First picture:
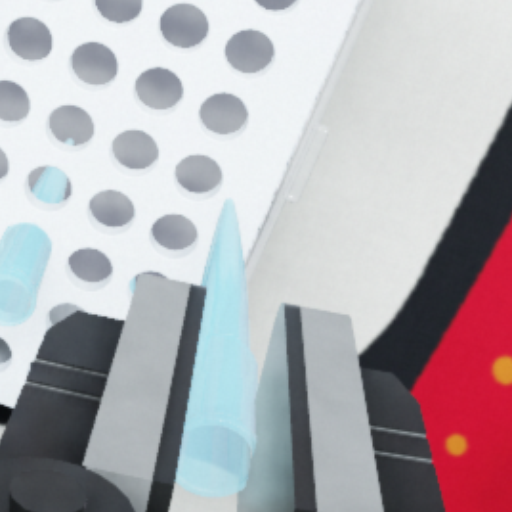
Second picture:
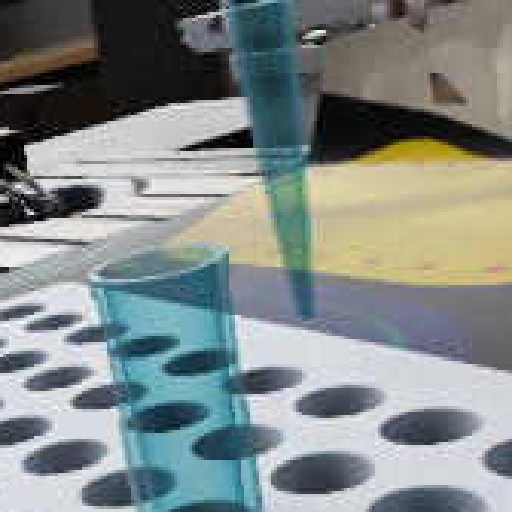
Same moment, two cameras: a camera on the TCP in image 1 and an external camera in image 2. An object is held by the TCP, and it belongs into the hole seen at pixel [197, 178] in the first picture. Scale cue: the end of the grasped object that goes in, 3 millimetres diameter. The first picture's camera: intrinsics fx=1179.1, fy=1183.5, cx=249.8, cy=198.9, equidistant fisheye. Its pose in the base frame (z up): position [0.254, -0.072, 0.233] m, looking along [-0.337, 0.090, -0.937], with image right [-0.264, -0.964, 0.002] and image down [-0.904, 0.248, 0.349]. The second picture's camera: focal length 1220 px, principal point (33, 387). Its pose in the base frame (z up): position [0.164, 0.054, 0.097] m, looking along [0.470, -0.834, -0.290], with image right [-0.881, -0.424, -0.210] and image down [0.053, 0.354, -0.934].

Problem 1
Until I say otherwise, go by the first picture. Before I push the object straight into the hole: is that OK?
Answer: No. Shift the object 5.1 mm left and 2.0 mm towards the camera. Then guide it straight in.
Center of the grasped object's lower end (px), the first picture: (229, 202)
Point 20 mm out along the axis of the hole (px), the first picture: (192, 226)
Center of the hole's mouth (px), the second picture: (264, 379)
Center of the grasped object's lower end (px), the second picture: (307, 320)
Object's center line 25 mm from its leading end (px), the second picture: (263, 47)
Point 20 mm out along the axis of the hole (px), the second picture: (228, 165)
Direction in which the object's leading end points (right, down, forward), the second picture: [0.22, 0.93, 0.29]
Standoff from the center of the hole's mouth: 4.1 mm
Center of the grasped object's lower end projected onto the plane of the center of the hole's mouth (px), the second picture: (313, 362)
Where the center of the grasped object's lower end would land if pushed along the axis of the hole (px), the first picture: (229, 193)
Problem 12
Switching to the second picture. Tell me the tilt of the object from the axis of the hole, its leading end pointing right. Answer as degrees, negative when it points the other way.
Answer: 0
